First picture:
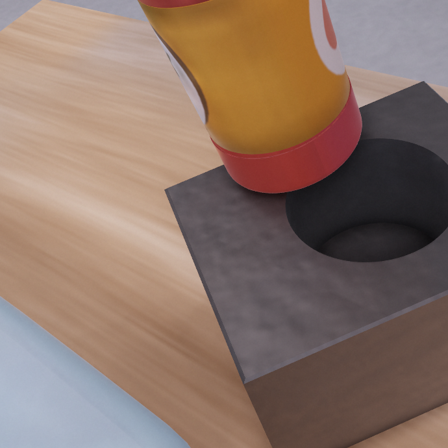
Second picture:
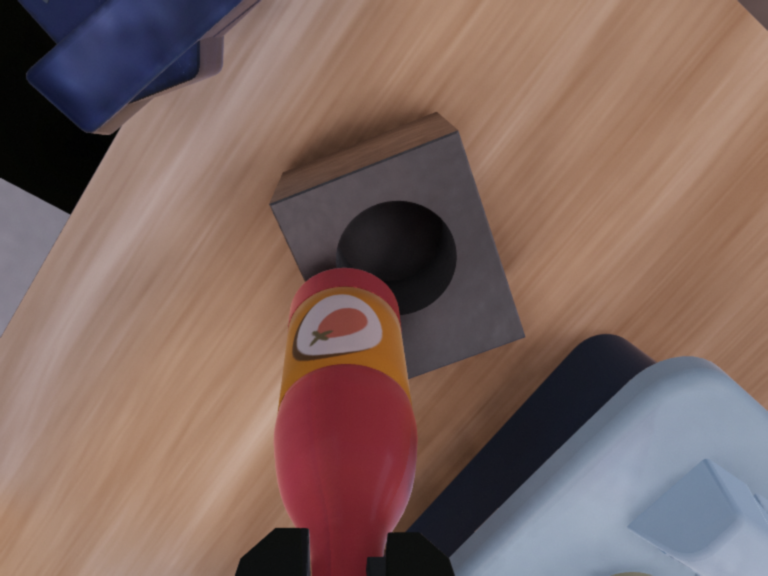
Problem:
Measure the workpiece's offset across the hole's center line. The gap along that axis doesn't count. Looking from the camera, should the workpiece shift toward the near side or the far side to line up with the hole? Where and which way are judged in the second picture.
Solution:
Near side
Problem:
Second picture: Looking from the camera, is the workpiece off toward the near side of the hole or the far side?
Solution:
Far side
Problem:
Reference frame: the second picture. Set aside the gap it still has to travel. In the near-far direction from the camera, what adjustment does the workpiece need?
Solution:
Move it nearer the camera.
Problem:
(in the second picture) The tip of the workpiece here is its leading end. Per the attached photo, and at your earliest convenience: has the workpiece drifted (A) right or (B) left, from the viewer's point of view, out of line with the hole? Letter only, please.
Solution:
B
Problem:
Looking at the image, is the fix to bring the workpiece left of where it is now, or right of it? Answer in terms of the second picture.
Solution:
The fix is to bring it right.
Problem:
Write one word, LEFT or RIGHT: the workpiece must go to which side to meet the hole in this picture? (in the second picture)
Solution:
RIGHT
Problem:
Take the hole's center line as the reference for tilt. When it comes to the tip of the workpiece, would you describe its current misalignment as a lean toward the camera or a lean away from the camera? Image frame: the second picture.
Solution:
Toward
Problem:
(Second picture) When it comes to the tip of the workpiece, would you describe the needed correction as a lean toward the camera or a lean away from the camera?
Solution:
Away
